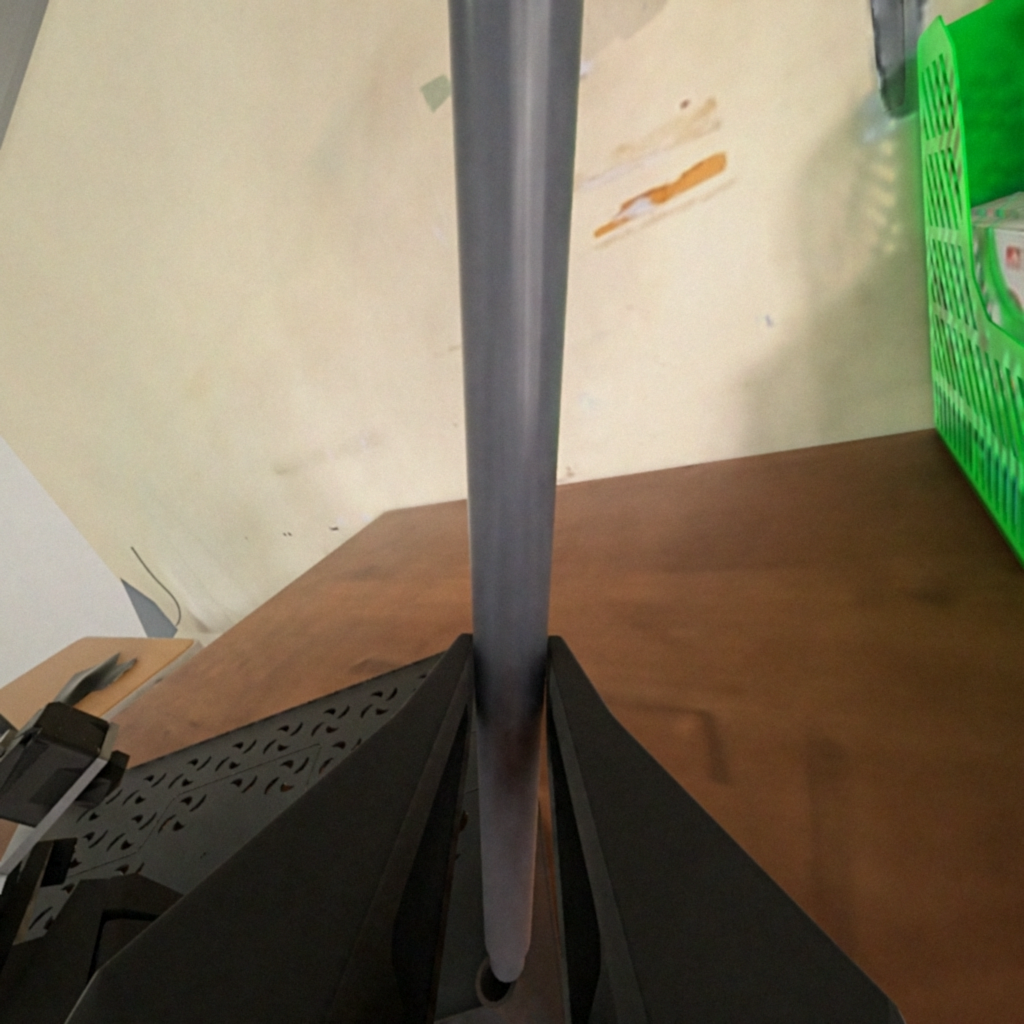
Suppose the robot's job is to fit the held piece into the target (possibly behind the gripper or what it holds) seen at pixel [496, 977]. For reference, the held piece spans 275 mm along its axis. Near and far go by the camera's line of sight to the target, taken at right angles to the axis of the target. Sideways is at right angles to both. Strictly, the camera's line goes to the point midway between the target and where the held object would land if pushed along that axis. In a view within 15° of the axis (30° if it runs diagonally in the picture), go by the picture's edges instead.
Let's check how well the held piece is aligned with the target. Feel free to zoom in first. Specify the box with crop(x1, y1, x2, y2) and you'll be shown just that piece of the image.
crop(430, 870, 580, 1020)
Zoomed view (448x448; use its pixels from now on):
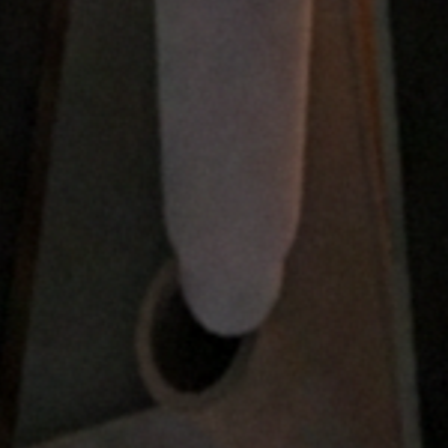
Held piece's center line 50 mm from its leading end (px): (232, 60)
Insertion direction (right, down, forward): [0.36, 0.86, 0.36]

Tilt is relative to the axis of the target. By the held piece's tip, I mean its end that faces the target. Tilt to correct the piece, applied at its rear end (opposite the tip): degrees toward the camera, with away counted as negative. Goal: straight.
-18.7°

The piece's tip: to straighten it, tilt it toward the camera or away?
Toward, by 18.7°.
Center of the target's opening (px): (198, 322)
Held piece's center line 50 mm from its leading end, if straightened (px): (65, 31)
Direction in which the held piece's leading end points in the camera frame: [-0.01, 0.89, 0.47]
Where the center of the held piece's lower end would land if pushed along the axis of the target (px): (246, 289)

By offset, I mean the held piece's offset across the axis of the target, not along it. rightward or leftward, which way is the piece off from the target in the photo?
rightward
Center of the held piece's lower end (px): (231, 267)
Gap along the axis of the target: 5 mm
